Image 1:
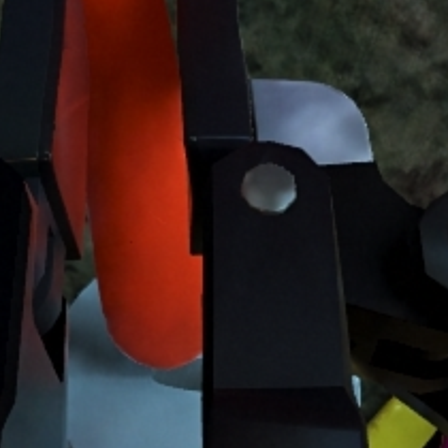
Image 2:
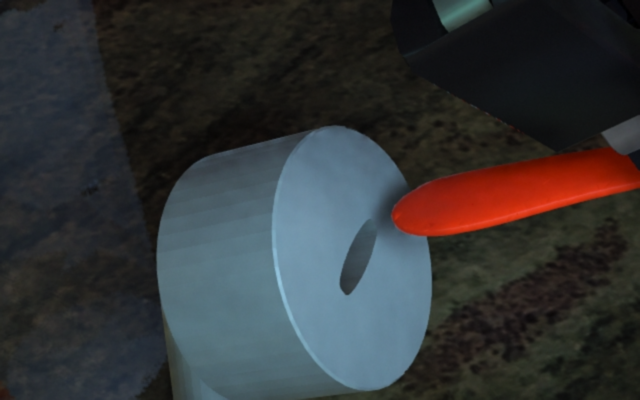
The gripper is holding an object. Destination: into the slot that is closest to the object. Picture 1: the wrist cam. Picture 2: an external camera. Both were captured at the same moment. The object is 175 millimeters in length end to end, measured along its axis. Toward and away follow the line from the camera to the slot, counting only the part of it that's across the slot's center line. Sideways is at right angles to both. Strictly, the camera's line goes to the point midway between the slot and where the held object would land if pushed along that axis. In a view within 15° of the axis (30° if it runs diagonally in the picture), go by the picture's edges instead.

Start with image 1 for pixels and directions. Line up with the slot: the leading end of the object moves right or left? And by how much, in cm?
Right, 0.8 cm

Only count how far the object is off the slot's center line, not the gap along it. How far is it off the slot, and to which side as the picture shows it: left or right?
8 mm to the left

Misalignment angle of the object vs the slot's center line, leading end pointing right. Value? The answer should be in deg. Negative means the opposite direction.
17

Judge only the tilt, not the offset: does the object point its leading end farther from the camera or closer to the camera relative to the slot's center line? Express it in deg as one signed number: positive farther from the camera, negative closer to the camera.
-5

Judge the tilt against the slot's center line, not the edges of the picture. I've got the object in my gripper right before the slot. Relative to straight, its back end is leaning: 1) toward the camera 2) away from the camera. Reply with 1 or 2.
2

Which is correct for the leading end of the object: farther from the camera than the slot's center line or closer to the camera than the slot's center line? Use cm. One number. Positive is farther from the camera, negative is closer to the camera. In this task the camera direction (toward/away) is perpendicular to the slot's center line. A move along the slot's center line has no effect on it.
-0.6
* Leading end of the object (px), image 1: [167, 366]
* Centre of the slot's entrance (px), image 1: [209, 375]
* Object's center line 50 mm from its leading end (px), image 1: [139, 151]
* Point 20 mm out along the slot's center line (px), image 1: [234, 323]
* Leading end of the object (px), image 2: [391, 215]
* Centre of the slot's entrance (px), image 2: [358, 256]
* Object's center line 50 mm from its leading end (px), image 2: [599, 173]
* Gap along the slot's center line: 0.7 cm
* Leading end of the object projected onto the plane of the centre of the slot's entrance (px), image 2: [366, 220]
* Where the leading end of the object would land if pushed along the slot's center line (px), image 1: [160, 383]

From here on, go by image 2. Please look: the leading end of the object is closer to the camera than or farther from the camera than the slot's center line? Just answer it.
Farther

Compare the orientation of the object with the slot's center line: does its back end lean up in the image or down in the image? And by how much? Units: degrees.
0 deg
